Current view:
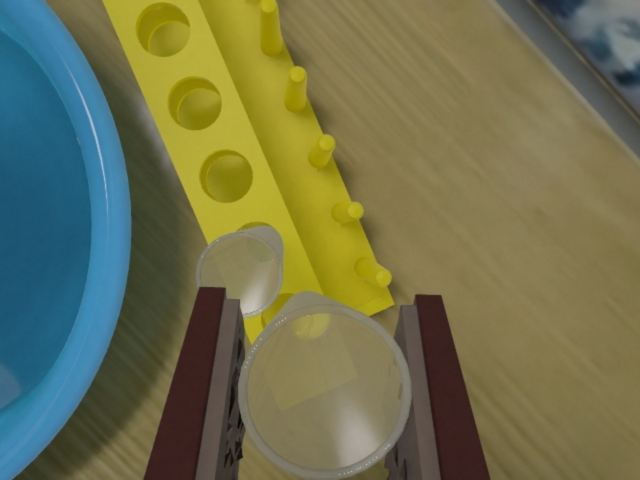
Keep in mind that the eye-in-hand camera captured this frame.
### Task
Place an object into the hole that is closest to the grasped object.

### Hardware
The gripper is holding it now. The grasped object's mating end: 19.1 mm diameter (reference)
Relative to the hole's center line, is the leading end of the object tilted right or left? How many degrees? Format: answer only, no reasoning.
Right, 1°
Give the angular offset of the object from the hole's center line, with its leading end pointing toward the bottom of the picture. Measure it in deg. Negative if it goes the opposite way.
+5
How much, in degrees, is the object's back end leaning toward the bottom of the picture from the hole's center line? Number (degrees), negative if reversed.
-5
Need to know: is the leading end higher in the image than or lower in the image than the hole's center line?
Higher
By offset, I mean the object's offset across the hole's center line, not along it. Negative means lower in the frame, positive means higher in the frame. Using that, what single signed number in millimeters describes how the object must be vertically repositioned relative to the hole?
-2 mm
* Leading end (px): (307, 314)
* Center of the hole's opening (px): (287, 319)
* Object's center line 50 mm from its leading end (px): (309, 321)
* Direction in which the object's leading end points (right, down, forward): [-0.03, 0.07, 1.00]
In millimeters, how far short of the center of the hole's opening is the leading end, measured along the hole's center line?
Unclear when looking along the axis: roughly 0 to 11 mm. A look from the side would settle it.
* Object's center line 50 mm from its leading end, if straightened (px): (312, 335)
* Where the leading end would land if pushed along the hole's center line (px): (307, 313)
